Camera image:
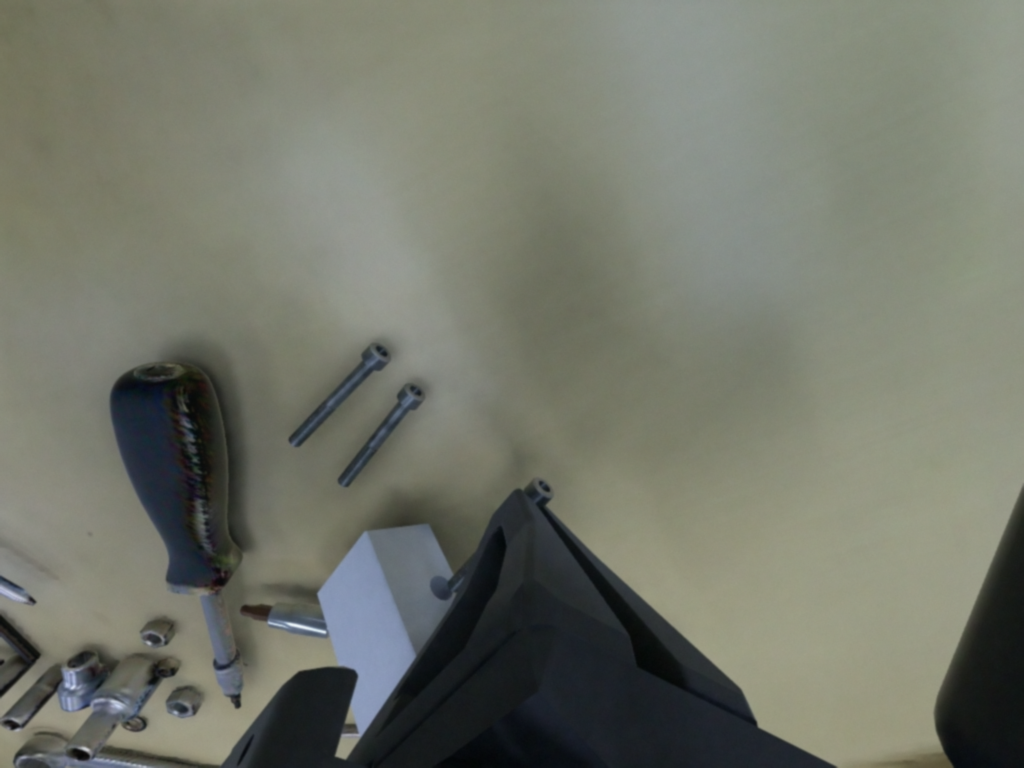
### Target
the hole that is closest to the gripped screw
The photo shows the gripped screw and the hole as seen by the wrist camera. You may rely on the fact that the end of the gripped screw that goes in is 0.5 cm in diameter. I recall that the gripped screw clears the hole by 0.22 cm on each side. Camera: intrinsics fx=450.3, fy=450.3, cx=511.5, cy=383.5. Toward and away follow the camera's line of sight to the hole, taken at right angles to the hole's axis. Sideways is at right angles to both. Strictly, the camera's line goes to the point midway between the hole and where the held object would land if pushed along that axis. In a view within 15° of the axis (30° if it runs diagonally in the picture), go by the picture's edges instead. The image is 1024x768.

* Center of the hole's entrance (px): (441, 587)
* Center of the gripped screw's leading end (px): (452, 586)
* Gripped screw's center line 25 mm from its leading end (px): (494, 541)
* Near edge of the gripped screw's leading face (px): (449, 590)
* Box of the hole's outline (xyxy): [430, 575, 452, 600]
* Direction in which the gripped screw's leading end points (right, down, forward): [-0.59, 0.74, 0.33]
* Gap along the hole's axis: 5.9 mm
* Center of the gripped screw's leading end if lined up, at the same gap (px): (450, 578)
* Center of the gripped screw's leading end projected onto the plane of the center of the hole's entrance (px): (443, 596)
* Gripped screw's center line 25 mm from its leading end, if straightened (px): (494, 542)
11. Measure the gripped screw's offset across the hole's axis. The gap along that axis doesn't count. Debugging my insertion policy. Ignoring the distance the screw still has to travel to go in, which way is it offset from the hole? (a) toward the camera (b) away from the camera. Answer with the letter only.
a
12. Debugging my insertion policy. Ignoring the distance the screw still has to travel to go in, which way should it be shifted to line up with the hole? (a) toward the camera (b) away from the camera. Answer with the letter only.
b
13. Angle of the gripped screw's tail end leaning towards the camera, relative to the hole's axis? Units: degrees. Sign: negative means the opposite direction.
-1
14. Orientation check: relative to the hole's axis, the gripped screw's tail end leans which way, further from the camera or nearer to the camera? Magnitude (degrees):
1° further
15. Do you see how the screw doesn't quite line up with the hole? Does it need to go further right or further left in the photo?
It needs to go further left.
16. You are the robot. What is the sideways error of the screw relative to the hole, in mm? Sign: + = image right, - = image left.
+2.6 mm
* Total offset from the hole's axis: 3.2 mm
